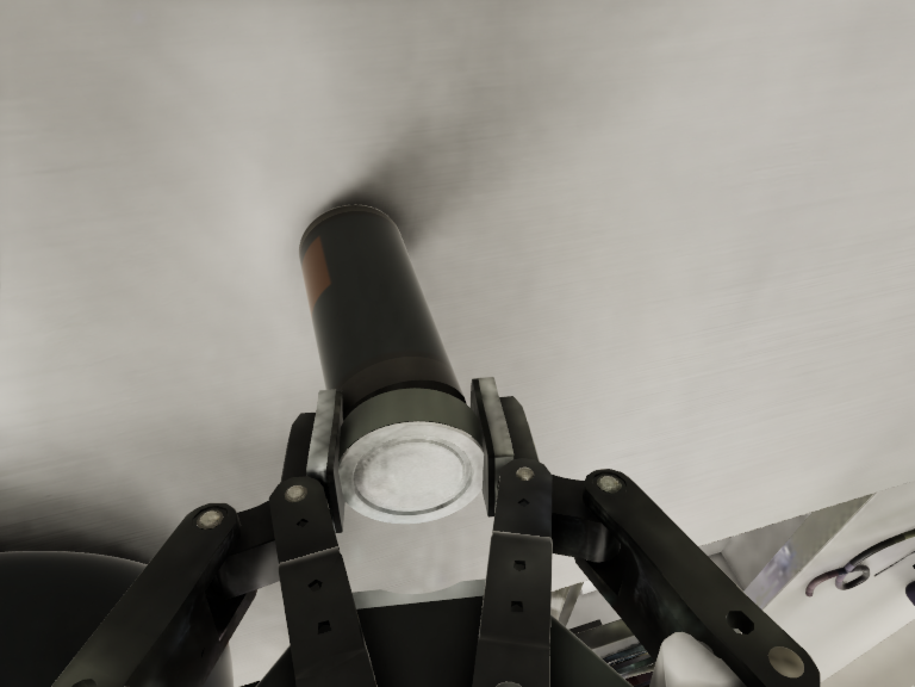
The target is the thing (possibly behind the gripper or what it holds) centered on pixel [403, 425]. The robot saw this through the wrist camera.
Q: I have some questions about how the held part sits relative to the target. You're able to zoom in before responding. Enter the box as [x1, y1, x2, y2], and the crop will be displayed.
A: [270, 320, 510, 560]
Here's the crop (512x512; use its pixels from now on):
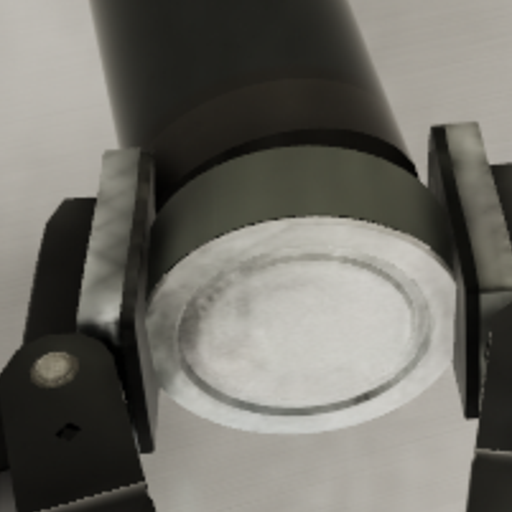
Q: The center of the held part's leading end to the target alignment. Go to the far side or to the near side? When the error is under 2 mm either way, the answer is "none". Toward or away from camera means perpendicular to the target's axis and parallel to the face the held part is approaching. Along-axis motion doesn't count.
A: Far side
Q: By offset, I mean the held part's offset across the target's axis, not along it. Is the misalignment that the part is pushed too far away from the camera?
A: No
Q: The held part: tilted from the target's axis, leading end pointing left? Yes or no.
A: No
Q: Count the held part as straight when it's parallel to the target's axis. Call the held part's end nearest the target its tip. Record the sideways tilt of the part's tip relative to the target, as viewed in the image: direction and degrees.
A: Right, 9°
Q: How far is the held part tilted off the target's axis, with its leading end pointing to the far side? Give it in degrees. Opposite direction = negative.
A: 9
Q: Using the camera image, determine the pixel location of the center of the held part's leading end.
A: [299, 258]
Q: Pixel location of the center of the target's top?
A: [284, 225]
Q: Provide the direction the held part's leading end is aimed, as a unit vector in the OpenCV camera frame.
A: [-0.12, -0.62, 0.77]
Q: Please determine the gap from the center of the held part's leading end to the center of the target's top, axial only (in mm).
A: 10.3
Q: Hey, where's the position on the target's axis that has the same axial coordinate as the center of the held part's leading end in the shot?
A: [302, 285]
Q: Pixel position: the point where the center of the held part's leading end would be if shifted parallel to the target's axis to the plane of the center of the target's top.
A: [281, 198]
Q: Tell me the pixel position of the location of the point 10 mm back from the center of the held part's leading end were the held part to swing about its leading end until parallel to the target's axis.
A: [318, 322]
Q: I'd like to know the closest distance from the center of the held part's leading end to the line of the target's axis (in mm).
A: 6.3
